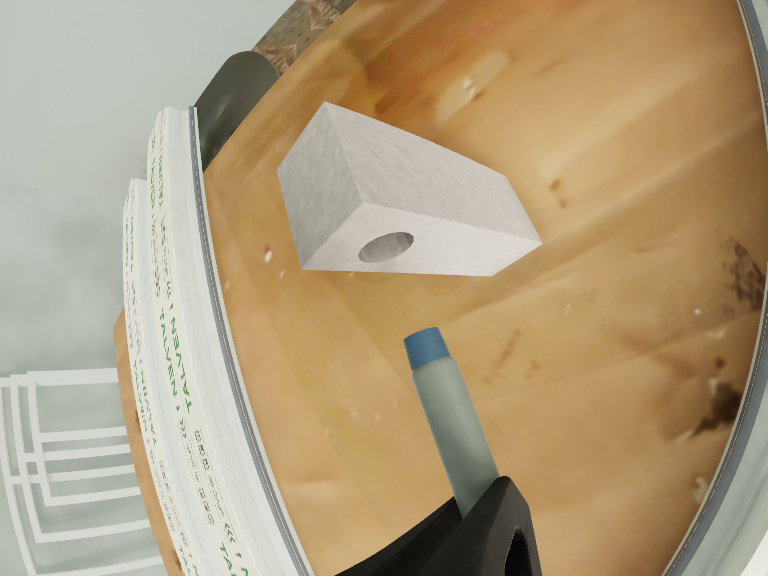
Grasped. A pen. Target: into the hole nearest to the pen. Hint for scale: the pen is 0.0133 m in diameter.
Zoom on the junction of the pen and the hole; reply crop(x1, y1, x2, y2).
crop(230, 190, 560, 520)
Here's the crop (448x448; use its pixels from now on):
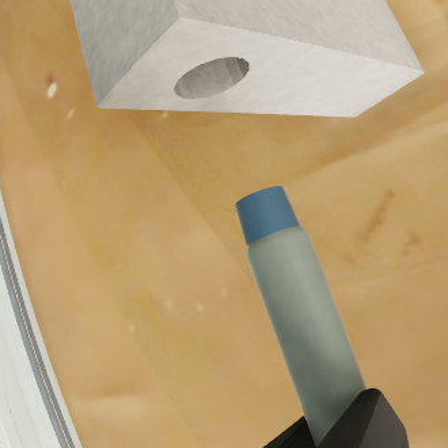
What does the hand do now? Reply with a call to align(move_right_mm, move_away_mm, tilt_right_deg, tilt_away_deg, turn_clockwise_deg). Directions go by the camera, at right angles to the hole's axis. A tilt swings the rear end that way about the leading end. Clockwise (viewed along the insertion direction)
align(-0.5, 0.3, 0, 2, 0)
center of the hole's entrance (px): (212, 79)
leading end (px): (259, 196)
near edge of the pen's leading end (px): (256, 191)
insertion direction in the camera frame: [-0.32, -0.89, 0.33]
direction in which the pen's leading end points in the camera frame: [-0.32, -0.88, 0.36]
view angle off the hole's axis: 65 degrees
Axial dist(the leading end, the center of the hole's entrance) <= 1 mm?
no
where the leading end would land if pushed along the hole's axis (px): (214, 77)
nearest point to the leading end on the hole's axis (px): (256, 197)
